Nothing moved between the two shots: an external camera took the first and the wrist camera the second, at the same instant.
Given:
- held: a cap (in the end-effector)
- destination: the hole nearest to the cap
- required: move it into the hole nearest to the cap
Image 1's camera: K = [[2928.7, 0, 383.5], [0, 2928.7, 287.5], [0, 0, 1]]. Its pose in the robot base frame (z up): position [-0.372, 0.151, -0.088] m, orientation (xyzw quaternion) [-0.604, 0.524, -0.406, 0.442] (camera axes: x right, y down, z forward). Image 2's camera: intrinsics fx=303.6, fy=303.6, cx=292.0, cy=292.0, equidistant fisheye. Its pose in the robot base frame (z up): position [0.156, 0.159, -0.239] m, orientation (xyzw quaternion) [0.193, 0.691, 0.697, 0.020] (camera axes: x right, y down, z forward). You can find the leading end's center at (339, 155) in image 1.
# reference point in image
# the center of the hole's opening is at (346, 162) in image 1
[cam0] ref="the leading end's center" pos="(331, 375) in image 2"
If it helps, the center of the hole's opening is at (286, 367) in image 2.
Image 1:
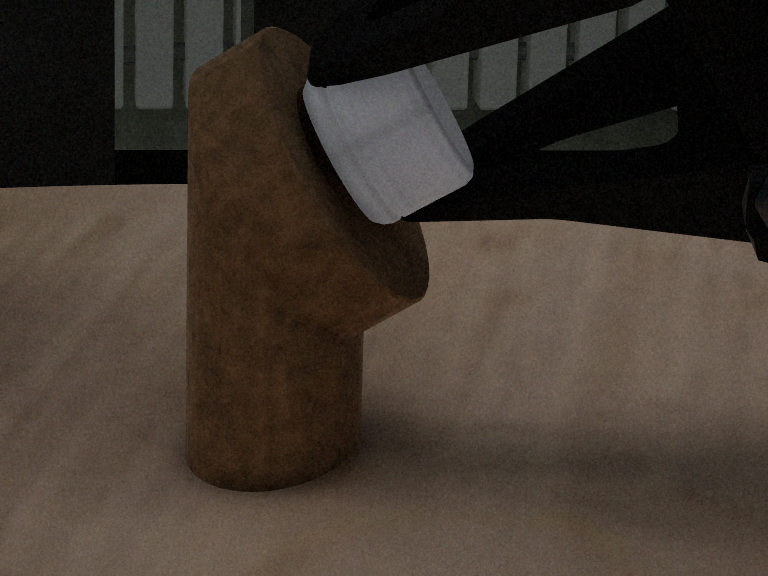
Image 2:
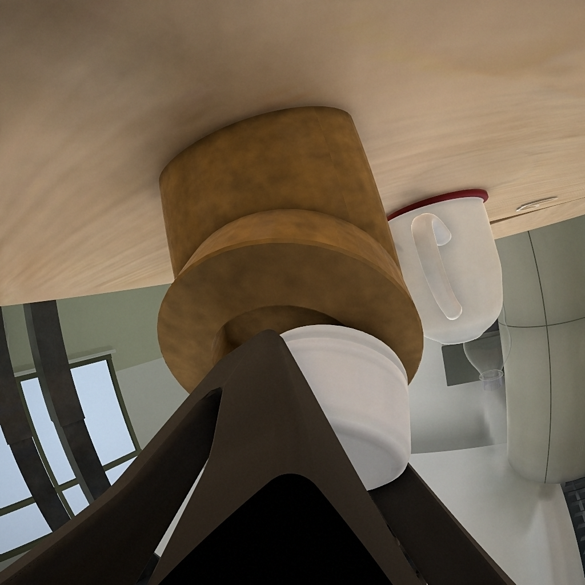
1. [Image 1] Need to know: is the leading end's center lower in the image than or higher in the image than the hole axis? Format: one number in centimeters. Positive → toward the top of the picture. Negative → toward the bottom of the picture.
+0.18

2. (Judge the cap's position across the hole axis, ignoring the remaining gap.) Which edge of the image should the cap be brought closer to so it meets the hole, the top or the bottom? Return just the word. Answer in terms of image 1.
bottom

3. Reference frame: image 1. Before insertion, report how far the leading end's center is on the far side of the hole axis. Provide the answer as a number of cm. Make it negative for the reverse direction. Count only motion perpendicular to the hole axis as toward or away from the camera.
-0.97

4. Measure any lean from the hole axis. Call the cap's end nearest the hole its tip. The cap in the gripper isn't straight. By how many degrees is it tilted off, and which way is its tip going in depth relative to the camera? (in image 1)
8°, tip toward the camera

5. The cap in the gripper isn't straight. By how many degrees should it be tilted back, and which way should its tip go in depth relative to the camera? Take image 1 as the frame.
8°, tip away from the camera
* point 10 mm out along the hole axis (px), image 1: (389, 138)
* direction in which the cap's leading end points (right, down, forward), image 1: [-0.87, 0.46, 0.15]
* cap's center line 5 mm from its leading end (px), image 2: (328, 393)
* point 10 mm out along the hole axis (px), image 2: (283, 403)
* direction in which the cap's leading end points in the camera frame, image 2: [0.21, -0.55, 0.81]
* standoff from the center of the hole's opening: 0.23 cm
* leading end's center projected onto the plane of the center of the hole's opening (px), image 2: (331, 367)
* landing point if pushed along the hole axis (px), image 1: (329, 161)
